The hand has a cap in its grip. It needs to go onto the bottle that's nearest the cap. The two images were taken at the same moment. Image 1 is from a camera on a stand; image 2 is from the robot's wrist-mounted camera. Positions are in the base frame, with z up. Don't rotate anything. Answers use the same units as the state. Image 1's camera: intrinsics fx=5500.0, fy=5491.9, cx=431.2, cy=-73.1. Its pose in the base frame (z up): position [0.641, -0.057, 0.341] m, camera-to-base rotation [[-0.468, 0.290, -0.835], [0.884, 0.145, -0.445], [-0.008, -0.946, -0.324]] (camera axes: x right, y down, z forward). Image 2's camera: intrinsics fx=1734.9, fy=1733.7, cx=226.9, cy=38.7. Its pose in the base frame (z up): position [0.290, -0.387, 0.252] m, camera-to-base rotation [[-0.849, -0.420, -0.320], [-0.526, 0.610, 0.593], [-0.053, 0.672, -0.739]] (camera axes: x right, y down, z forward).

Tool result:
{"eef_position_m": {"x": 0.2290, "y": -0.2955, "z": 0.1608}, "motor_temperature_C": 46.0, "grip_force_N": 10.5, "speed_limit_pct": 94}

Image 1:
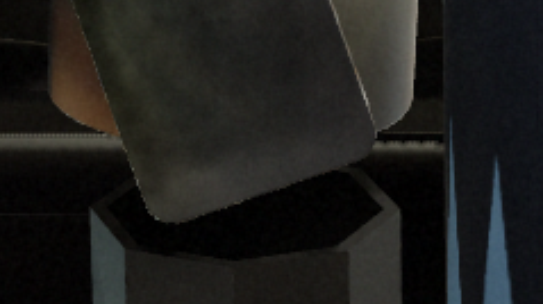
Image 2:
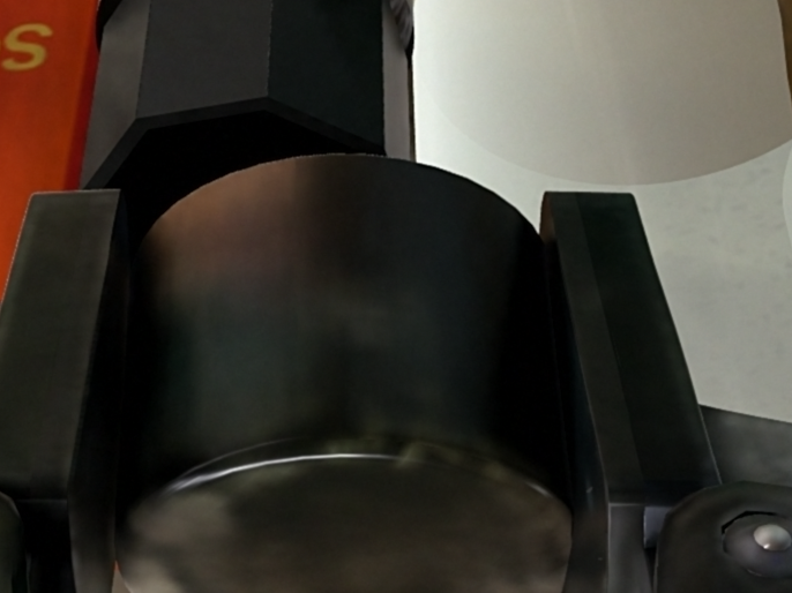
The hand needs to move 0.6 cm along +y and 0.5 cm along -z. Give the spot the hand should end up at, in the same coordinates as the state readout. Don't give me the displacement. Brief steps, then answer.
Now at {"x": 0.2290, "y": -0.2955, "z": 0.1608}
Move by {"x": 0.0000, "y": 0.0060, "z": -0.0050}
x: 0.2290 + 0.0000 = 0.2290
y: -0.2955 + 0.0060 = -0.2895
z: 0.1608 - 0.0050 = 0.1558
So: {"x": 0.2290, "y": -0.2895, "z": 0.1558}

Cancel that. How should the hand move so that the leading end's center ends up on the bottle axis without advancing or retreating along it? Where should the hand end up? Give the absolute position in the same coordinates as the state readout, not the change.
{"x": 0.2354, "y": -0.2906, "z": 0.1608}
